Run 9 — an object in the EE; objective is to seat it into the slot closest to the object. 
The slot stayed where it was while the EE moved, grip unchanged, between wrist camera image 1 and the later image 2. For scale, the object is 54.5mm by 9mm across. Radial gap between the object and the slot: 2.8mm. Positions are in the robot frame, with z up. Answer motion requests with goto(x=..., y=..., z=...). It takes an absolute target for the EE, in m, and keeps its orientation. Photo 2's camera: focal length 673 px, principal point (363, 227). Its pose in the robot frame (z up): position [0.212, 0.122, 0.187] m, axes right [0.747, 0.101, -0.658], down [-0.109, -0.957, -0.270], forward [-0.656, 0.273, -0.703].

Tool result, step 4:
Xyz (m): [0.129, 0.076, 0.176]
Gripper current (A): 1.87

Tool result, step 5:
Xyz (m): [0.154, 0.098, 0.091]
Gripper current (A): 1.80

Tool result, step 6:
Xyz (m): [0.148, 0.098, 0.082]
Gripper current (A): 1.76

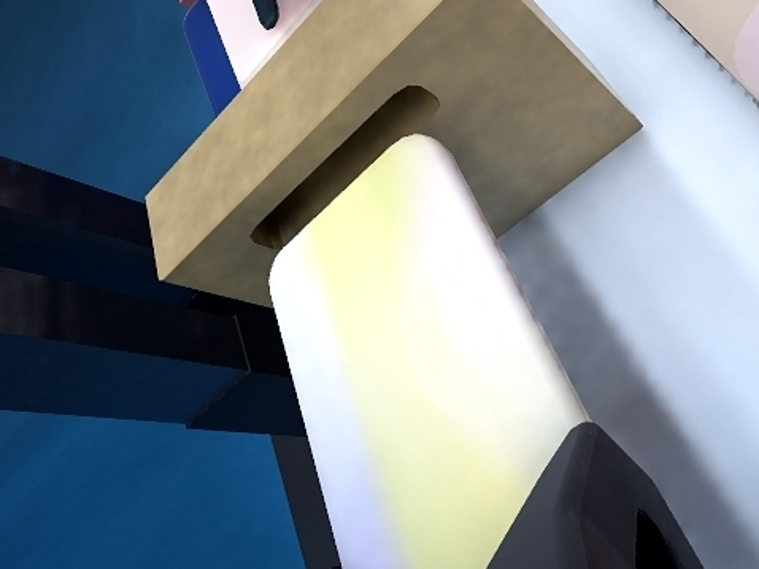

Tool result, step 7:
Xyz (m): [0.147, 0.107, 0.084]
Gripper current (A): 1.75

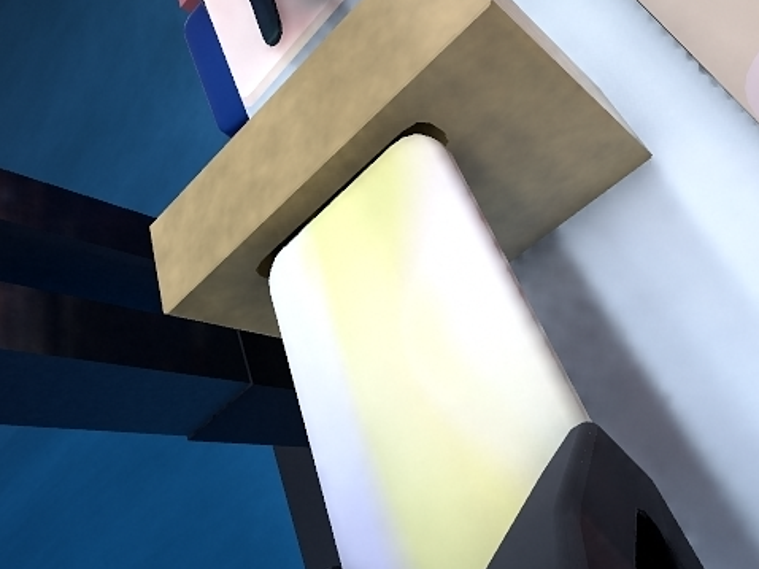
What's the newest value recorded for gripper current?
1.75 A
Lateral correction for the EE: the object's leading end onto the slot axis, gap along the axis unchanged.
goto(x=0.142, y=0.104, z=0.075)
